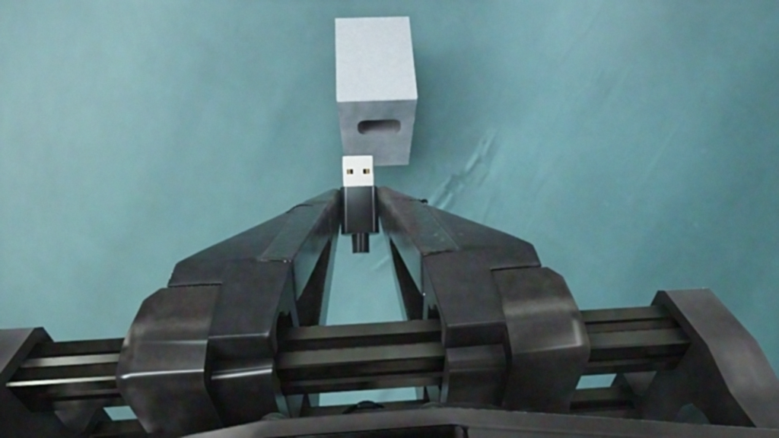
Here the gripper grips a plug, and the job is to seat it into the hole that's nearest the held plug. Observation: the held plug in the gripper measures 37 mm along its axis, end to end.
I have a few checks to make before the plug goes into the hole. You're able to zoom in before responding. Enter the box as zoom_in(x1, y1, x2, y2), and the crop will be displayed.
zoom_in(260, 80, 450, 270)
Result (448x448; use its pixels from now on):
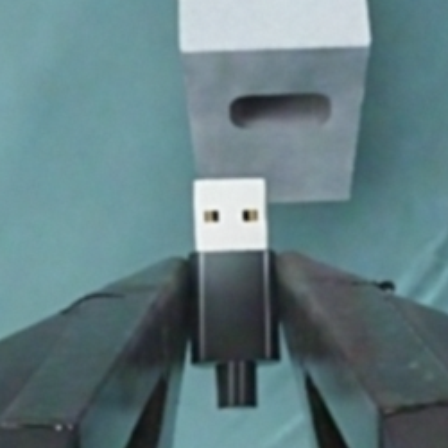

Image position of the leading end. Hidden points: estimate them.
(229, 184)

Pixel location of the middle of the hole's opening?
(280, 112)

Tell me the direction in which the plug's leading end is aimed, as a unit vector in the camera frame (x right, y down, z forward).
[-0.05, -0.98, 0.18]

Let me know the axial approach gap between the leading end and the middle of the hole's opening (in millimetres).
13.9 mm

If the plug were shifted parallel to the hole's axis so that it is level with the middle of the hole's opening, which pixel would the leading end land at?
(227, 113)

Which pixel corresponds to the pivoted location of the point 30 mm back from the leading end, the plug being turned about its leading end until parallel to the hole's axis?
(236, 354)

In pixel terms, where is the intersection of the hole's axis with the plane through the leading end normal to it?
(284, 182)

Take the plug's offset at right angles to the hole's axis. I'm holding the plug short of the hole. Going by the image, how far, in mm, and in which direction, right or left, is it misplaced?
9.0 mm, left

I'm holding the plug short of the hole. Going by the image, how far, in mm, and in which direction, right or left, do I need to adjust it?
9.0 mm, right

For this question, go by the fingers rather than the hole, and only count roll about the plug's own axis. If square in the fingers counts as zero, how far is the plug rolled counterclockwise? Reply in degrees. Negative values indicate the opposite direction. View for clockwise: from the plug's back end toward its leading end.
-1

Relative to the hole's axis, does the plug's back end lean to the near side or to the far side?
Far side

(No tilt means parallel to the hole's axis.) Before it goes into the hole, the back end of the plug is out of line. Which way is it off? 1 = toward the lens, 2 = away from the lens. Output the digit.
2

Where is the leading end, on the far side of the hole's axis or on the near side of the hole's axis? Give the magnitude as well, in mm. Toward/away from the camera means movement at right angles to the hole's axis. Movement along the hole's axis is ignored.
Near side, 0.1 mm
